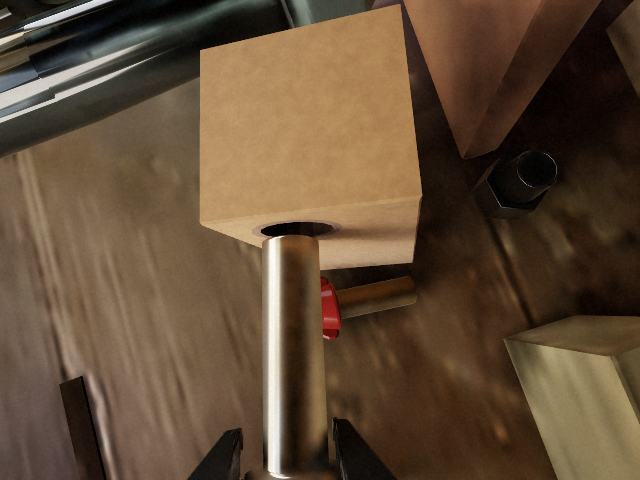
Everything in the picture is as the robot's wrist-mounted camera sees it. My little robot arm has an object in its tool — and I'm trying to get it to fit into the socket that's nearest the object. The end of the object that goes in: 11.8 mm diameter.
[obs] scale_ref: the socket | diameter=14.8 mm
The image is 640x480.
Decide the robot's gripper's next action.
Tilt the object's back end 4° away from the camera, pivoting on its leading end. Move the object 0.16 cm right and 0.26 cm towards the camera. Then guide it straight in.
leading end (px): [290, 241]
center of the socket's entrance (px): [297, 230]
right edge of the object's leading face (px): [318, 240]
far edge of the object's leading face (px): [290, 248]
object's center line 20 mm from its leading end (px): [292, 339]
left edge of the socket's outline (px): [260, 232]
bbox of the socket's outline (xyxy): [260, 221, 333, 237]
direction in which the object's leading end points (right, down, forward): [-0.04, -0.97, 0.26]
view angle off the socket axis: 78°
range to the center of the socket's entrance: 7.5 cm
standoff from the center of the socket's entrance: 0.18 cm
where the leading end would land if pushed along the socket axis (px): [289, 233]
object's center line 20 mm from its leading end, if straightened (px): [294, 339]
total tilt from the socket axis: 4°
